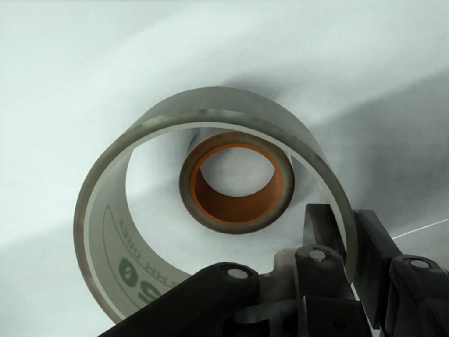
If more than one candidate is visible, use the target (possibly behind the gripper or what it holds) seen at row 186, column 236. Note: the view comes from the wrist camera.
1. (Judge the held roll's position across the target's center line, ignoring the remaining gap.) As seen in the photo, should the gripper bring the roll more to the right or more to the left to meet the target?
It should bring it more to the right.
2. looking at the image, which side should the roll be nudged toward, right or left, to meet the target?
right
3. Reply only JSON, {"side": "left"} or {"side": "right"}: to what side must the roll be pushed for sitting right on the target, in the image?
{"side": "right"}
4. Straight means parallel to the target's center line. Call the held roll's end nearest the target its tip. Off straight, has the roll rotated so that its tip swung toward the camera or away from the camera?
Away from the camera
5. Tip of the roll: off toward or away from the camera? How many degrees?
Away, 7°
